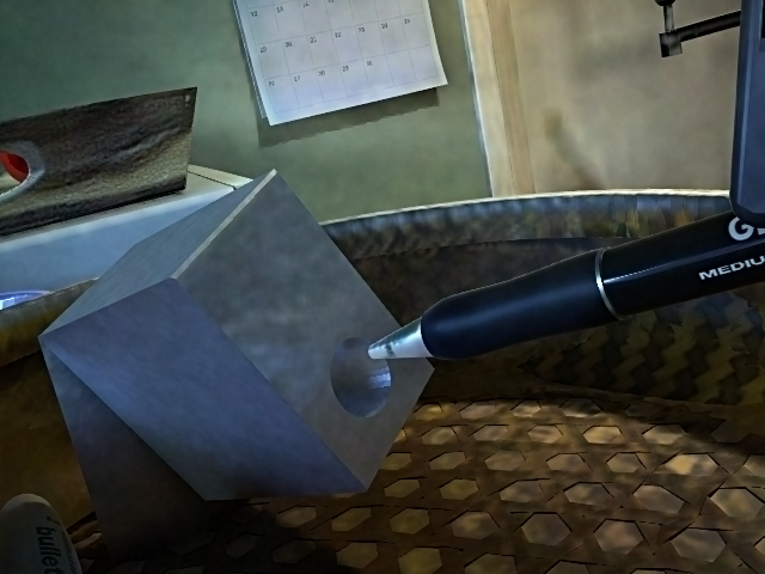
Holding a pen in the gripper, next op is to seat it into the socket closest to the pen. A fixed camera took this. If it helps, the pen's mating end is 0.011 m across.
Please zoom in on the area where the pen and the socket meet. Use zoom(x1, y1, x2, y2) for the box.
zoom(180, 174, 580, 574)
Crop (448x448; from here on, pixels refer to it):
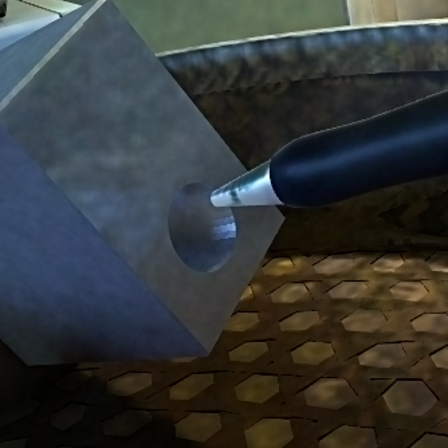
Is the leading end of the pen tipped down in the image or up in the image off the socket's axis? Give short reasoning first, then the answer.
Leading end at x=216, y=199
30 mm back along its center line: x=371, y=155
If it were straight, that would be at x=361, y=164
The difference has a component of 7.8 px up in the image
At about 7.1 px/mm, that's 7.8 / 7.1 = 1.1 mm
Its back end leans asin(1.1 / 30) = 2° that way, so its leading end points down in the image
So: down
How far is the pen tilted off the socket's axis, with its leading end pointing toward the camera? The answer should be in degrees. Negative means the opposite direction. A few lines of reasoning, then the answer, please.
Leading end at x=216, y=199
30 mm back along its center line: x=371, y=155
If it were straight, that would be at x=361, y=164
The difference has a component of 12.7 px away from the camera
At about 4.19 px/mm, that's 12.7 / 4.19 = 3.0 mm
Its back end leans asin(3.0 / 30) = 6° that way, so its leading end points toward the camera
So: 6
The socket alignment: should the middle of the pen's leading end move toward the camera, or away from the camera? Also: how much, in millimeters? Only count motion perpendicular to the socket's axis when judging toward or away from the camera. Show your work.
Leading end at x=216, y=199, socket at x=203, y=226
Gap along the axis ≈ 9.9 mm
Pushed straight in, it lands at x=176, y=208
Its miss has a component of 21.8 px toward the camera
Scale that way ≈ 4.28 px/mm
Offset = 21.8 / 4.28 = 5.1 mm
So: away, 5.1 mm
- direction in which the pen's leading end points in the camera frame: [-0.75, 0.26, 0.61]
